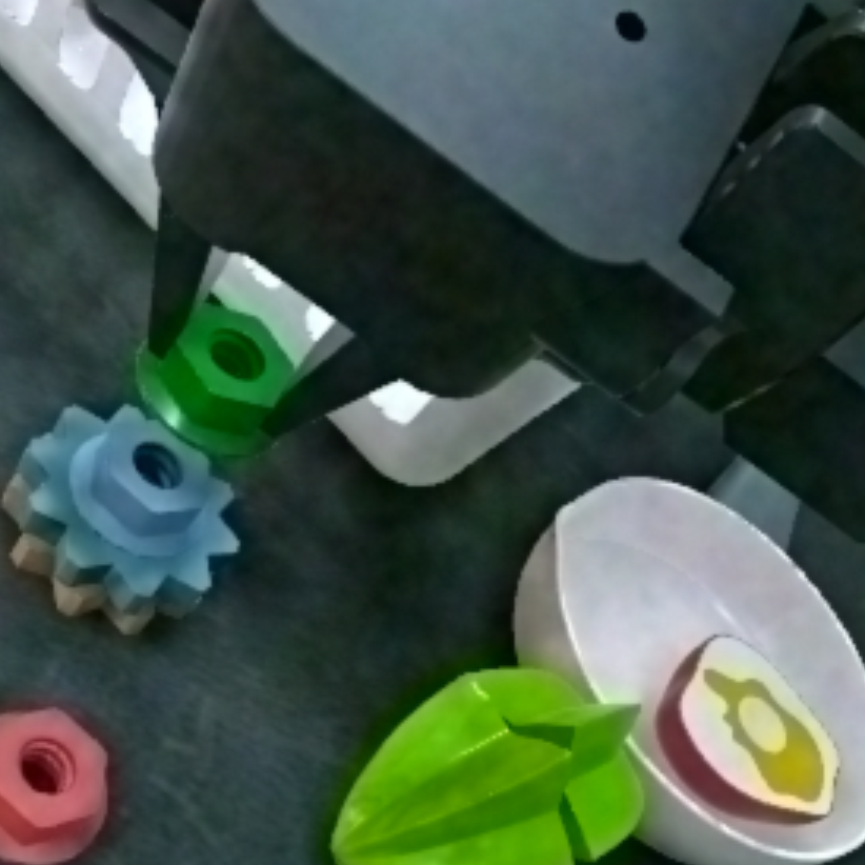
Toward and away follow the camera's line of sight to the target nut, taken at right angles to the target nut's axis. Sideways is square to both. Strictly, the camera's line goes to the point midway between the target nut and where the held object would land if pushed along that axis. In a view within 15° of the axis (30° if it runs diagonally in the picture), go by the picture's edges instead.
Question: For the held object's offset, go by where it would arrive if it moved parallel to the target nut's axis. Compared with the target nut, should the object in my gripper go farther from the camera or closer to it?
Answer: It should go closer to the camera.
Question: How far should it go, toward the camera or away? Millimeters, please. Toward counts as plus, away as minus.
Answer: +2.9 mm
